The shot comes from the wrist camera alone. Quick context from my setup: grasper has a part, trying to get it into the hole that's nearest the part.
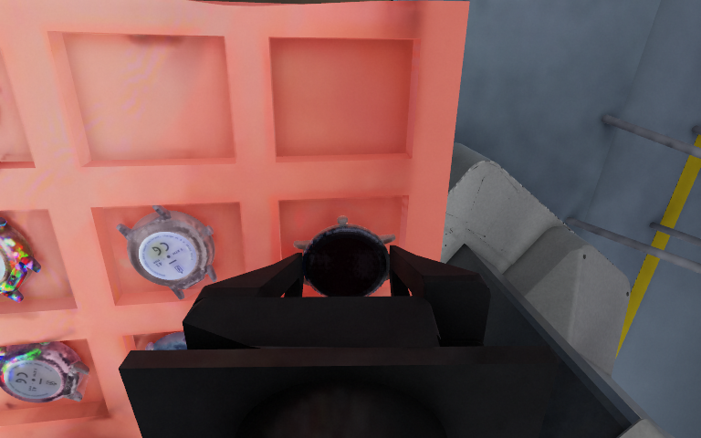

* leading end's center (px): (345, 256)
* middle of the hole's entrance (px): (343, 245)
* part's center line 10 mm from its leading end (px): (346, 266)
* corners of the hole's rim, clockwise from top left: (276, 199), (409, 194), (402, 285), (282, 294)
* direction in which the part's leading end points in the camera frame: [-0.02, -0.43, 0.90]
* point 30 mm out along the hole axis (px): (352, 274)
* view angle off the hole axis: 28°
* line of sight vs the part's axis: 31°
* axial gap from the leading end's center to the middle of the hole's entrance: 0.0119 m
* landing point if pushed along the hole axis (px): (342, 245)
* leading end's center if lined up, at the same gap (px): (347, 256)
